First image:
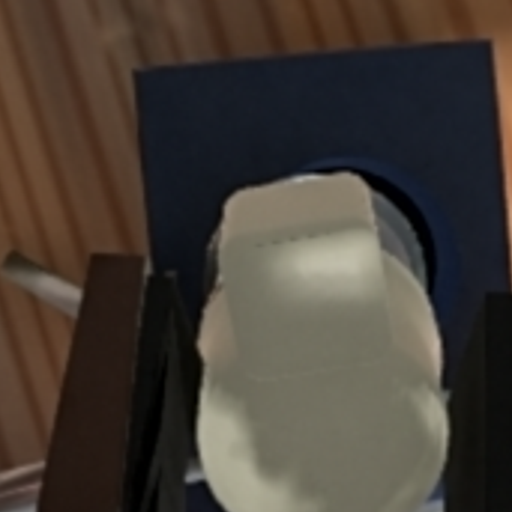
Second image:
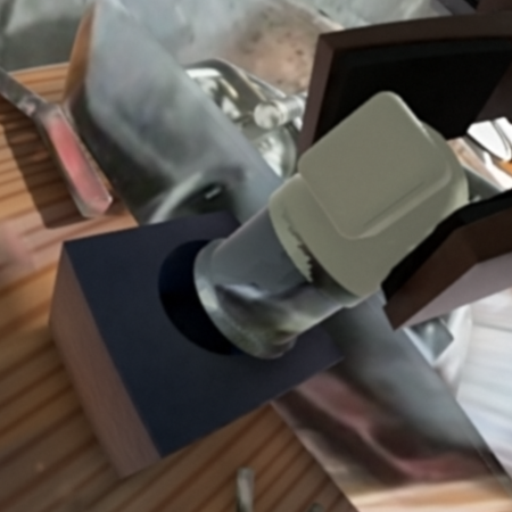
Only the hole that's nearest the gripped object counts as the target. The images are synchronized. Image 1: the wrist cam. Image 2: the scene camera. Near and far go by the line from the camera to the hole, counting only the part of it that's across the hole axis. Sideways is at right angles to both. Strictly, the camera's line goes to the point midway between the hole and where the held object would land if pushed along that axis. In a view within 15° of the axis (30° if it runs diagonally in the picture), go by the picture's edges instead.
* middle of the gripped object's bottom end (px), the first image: (314, 280)
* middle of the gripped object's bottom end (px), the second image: (245, 299)
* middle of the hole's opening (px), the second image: (221, 293)
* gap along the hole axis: 5 mm

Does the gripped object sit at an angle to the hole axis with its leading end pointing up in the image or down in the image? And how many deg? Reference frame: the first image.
up, 19°

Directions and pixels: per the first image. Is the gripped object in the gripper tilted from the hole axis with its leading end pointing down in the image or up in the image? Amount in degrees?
up, 19°
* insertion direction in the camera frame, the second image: [-0.49, 0.51, 0.71]
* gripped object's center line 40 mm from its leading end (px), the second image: (431, 162)
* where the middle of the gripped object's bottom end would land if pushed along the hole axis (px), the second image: (234, 311)
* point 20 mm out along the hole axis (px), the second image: (273, 233)
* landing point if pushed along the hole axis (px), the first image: (313, 278)
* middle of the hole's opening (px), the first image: (349, 268)
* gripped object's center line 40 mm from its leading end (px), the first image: (324, 459)

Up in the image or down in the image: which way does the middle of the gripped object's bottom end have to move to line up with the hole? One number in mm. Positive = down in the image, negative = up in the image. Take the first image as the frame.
-1

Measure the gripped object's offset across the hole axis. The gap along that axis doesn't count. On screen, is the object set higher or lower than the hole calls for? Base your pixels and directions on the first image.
lower
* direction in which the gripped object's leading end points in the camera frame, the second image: [-0.71, 0.53, 0.47]
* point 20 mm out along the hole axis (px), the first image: (360, 275)

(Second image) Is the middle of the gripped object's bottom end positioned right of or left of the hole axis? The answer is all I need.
right

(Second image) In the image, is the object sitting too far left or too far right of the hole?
Right
